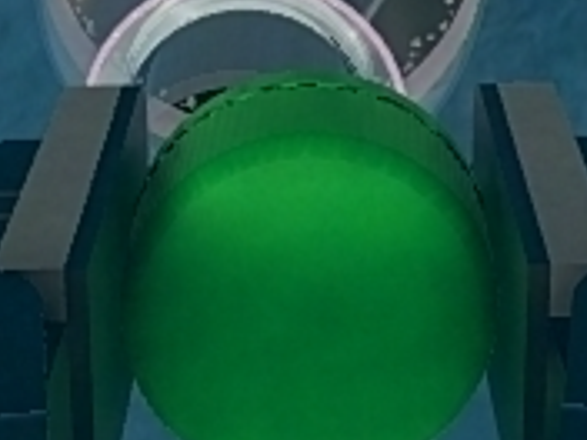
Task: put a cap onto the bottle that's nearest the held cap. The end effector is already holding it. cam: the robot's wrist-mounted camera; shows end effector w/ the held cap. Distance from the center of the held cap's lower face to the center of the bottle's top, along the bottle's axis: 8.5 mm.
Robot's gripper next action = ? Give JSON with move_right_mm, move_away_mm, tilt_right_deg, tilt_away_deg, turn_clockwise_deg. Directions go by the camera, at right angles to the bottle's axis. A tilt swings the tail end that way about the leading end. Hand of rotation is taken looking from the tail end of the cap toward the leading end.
{"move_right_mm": -6.6, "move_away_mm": 0.4, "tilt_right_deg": 0, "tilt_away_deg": 3, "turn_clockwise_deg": 0}

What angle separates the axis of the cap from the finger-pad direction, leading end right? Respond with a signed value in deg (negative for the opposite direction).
-1

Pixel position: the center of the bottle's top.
(238, 198)

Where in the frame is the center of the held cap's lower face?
(309, 238)

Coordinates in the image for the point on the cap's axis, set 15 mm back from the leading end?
(310, 312)

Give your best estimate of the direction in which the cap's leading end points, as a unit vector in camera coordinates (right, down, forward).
[-0.05, -0.19, 0.98]

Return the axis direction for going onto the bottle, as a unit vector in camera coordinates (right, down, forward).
[-0.04, -0.25, 0.97]

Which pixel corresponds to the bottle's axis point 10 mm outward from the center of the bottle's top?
(232, 247)

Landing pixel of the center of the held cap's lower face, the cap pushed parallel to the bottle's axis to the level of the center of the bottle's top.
(310, 197)
